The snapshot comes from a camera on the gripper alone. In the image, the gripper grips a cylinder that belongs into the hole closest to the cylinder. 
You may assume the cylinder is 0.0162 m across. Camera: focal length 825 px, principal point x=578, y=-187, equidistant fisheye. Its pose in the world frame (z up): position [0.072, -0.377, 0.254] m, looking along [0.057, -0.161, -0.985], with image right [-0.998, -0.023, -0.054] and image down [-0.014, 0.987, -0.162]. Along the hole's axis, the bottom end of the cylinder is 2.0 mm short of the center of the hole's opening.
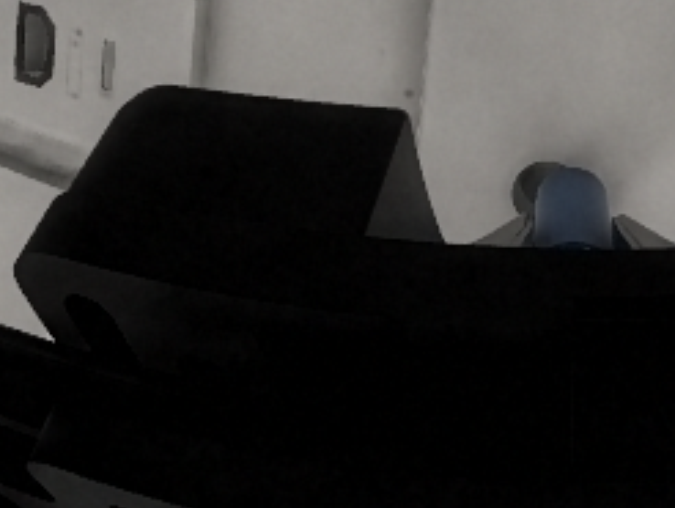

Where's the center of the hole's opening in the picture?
x=547, y=195

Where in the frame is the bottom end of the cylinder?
x=572, y=199

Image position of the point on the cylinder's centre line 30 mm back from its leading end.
x=572, y=244

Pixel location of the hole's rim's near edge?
x=556, y=162

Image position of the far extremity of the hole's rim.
x=539, y=227

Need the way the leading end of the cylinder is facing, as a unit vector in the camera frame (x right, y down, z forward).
[-0.01, 0.16, 0.99]

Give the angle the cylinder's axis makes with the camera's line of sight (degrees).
18°

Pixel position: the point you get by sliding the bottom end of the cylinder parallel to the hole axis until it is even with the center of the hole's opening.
x=572, y=196

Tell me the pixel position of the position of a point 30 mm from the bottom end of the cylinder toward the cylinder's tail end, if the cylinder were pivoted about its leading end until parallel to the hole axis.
x=562, y=243

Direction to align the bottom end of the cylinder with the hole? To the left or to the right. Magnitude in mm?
left, 6 mm

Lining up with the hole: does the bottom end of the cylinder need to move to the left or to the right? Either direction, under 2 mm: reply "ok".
left

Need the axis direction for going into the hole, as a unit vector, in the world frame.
[0.00, 0.00, -1.00]

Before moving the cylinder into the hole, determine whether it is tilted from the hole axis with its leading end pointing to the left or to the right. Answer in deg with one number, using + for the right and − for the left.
-4

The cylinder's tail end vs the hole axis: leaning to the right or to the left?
right

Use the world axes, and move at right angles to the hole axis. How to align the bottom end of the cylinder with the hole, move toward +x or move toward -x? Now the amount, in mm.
+x, 6 mm

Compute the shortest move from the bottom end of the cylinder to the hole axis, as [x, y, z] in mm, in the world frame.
[5.7, -0.1, 0.0]
